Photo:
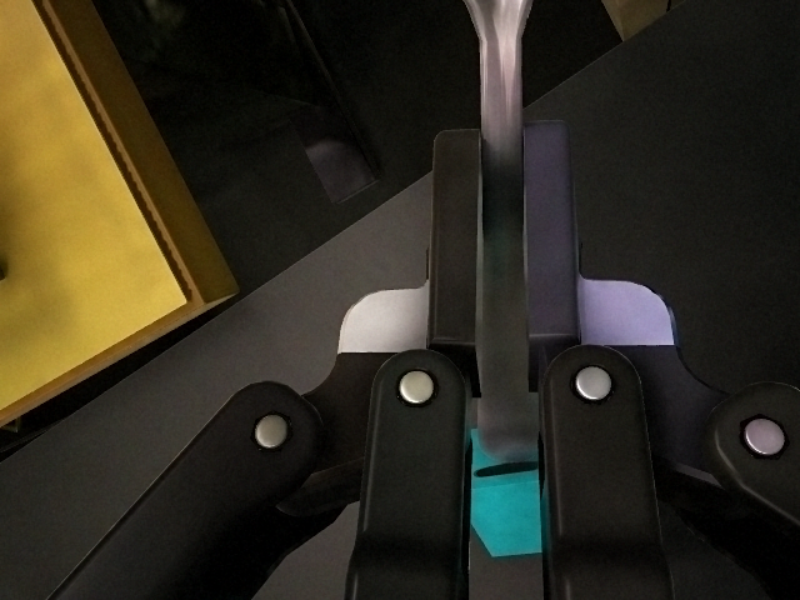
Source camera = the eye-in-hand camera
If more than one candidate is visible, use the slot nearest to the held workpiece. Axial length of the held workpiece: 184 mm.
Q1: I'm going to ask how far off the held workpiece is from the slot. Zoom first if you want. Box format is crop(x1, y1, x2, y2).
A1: crop(420, 280, 640, 500)
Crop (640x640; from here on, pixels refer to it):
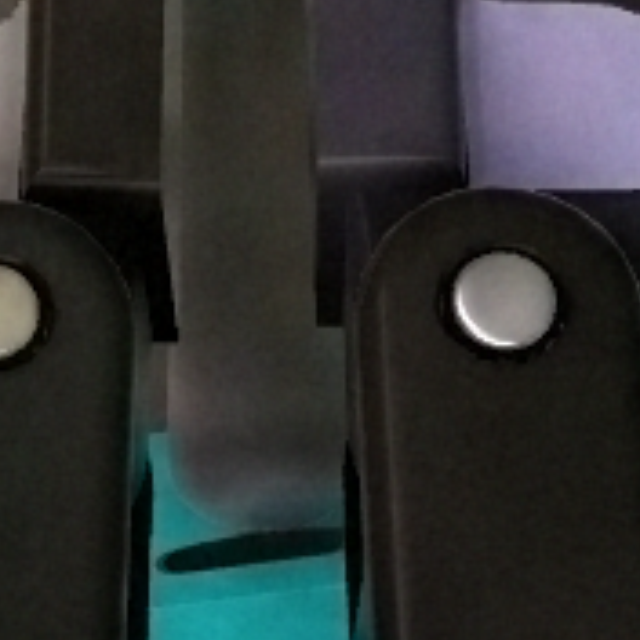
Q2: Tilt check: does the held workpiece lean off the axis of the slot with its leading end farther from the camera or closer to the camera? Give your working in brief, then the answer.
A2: Leading end at (262, 524)
50 mm back along its center line: (243, 151)
If it were straight, that would be at (61, 135)
The difference has a component of 79.1 px closer to the camera
At about 9.52 px/mm, that's 79.1 / 9.52 = 8.3 mm
Its rear end leans asin(8.3 / 50) = 10° that way, so its leading end points farther from the camera
=> farther
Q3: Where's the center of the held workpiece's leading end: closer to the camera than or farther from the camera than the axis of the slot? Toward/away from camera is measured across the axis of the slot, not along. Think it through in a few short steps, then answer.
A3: Leading end at (262, 524), slot at (253, 548)
Gap along the axis ≈ 3.2 mm
Pushed straight in, it lands at (273, 544)
Its miss has a component of 6.1 px closer to the camera
Scale that way ≈ 9.42 px/mm
Offset = 6.1 / 9.42 = 0.6 mm
=> closer
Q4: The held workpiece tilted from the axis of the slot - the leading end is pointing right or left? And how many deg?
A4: left, 12°
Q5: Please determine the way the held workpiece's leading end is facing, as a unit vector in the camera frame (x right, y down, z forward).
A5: [0.13, 0.67, 0.73]
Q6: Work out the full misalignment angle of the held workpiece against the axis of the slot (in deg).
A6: 16°
